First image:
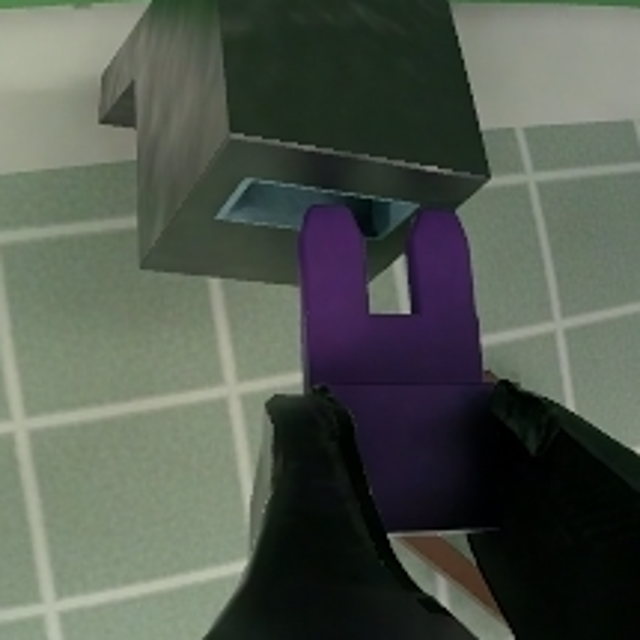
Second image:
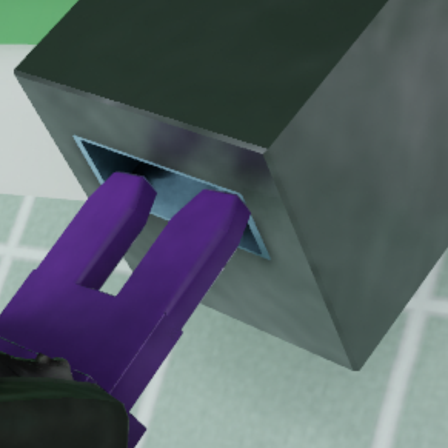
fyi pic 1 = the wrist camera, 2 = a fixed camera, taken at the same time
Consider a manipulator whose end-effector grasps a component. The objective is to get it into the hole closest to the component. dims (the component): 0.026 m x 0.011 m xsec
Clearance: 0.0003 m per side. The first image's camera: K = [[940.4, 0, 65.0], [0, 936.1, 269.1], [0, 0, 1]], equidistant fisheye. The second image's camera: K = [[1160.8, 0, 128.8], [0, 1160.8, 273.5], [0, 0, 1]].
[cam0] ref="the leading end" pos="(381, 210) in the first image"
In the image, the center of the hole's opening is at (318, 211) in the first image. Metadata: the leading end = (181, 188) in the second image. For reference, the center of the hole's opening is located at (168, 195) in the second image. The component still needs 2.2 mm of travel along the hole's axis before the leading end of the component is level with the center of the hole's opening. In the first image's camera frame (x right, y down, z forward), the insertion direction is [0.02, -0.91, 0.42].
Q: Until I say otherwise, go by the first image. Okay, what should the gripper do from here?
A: Swing the component's rear end 2° to the right and 5° toward the viewer, pivoting on its leading end. Turn it 12° clockwise, as seen from its rear end. Move the component 9.5 mm to the left and 2.1 mm away from the viewer. Then push it straight in.
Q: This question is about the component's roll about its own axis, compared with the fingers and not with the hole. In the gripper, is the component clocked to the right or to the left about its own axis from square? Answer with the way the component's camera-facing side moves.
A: left
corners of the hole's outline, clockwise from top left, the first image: (251, 180), (412, 204), (376, 238), (223, 218)
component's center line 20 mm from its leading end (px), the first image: (392, 341)
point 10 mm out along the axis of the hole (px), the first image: (324, 271)
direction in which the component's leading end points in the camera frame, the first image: [0.03, -0.94, 0.33]
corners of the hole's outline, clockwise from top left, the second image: (79, 139), (234, 194), (262, 255), (112, 196)
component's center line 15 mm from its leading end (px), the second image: (111, 288)
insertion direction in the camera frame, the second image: [0.60, -0.73, 0.31]
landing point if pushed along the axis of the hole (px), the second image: (192, 175)
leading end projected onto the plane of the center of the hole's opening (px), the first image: (379, 196)
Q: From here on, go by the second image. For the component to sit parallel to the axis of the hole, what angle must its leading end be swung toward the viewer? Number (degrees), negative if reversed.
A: -4
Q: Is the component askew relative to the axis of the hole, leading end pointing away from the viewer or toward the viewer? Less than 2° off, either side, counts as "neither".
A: toward
